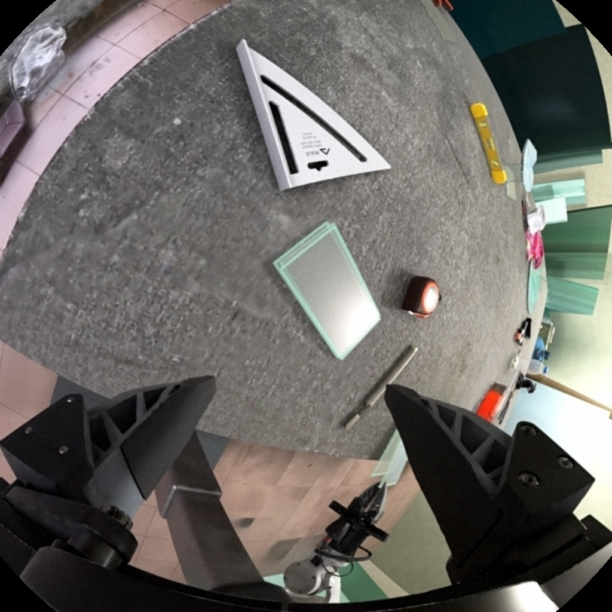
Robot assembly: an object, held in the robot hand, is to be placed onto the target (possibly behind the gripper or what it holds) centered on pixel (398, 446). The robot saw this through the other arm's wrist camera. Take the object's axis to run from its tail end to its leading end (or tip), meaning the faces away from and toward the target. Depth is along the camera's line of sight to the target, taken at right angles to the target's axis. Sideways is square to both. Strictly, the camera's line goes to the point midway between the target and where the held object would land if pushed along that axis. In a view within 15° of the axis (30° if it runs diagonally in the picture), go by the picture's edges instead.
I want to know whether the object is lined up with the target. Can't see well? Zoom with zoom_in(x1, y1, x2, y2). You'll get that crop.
zoom_in(330, 390, 460, 520)
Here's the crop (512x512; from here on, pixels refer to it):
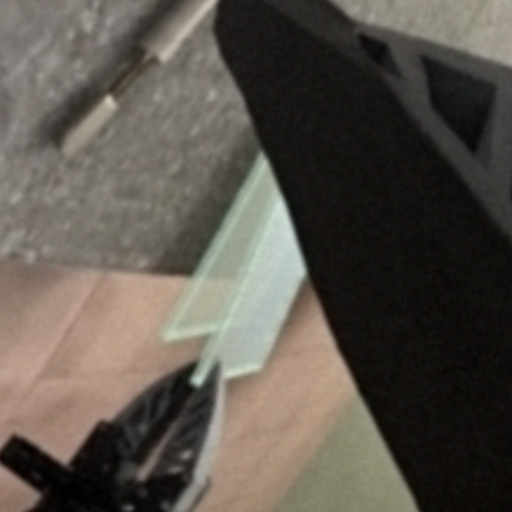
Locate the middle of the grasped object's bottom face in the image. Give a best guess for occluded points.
x=279, y=251
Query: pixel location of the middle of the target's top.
x=270, y=223
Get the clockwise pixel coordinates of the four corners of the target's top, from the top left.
x=296, y=96, x=365, y=106, x=244, y=328, x=162, y=341
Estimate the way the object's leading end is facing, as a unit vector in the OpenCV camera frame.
[-0.66, -0.10, 0.74]
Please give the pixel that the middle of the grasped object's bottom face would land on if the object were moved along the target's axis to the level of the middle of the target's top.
x=256, y=236
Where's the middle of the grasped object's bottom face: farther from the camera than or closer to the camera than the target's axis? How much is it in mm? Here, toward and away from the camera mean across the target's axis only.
Can't tell exactly from this view: probably between 9 mm closer and 5 mm farther. A closer look or another angle would help.
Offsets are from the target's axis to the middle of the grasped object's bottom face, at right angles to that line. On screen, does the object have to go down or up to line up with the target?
Up
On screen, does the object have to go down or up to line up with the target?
Up
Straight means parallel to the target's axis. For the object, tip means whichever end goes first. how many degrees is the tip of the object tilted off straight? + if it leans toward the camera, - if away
+4°
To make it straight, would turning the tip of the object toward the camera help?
No
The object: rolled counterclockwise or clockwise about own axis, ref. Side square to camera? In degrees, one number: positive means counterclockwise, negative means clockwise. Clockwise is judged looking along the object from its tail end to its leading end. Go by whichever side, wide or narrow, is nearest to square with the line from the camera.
11
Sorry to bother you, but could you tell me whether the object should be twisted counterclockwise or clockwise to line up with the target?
Counterclockwise
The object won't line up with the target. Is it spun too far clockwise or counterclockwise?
It's spun 3° too far clockwise.
